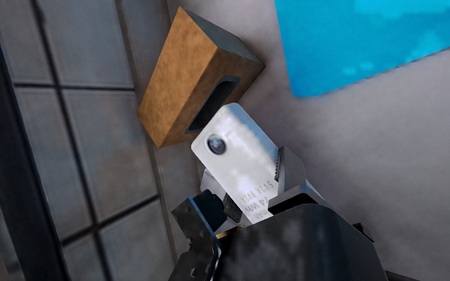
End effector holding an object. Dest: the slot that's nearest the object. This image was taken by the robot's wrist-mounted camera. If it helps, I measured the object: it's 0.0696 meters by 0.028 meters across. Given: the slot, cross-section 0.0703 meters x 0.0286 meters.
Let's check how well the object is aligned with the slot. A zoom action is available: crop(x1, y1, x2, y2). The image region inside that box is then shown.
crop(150, 50, 340, 240)
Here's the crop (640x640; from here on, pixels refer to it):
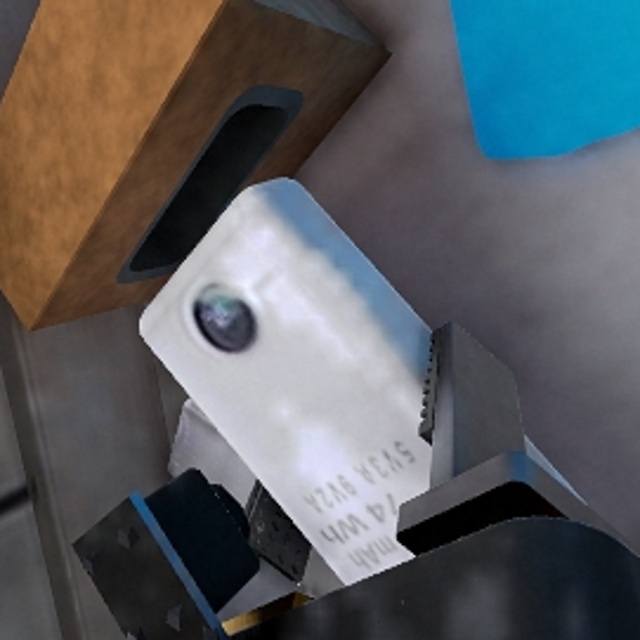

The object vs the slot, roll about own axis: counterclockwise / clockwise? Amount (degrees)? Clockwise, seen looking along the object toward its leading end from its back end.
Counterclockwise, 2°

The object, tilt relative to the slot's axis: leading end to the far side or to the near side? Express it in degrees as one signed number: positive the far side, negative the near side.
-8

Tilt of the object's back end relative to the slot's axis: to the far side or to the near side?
Far side

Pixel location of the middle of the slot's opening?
(205, 196)

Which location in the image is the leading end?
(203, 250)

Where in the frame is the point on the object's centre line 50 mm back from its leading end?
(310, 375)

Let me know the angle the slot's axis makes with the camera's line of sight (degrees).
65°

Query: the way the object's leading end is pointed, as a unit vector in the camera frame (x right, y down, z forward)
[-0.65, -0.76, 0.11]

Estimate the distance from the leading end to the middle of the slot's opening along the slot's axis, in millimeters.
13.9 mm

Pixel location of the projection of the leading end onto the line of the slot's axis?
(230, 229)

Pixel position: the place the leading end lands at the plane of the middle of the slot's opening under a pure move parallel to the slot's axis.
(177, 217)
